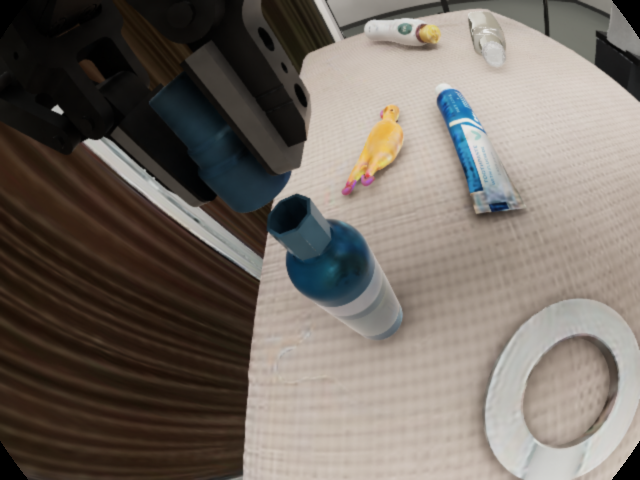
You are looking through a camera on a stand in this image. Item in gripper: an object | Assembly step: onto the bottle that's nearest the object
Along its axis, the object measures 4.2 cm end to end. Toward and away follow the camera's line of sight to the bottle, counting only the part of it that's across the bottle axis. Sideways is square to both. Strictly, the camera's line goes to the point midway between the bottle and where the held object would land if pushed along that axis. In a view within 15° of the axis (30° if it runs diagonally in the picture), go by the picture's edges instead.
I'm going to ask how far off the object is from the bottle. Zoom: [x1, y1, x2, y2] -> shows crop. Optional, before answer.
[110, 60, 360, 310]
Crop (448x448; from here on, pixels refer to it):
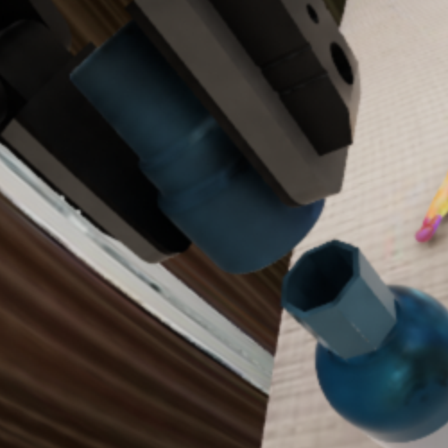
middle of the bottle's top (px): (318, 276)
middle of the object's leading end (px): (268, 222)
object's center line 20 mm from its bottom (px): (197, 139)
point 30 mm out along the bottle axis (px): (223, 168)
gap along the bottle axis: 15.9 mm
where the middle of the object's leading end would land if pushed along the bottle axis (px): (314, 273)
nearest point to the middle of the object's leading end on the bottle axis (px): (272, 224)
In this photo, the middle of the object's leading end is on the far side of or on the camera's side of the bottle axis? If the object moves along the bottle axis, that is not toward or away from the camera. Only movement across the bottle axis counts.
far side
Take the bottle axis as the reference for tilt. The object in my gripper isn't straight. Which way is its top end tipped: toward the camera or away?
Away from the camera.
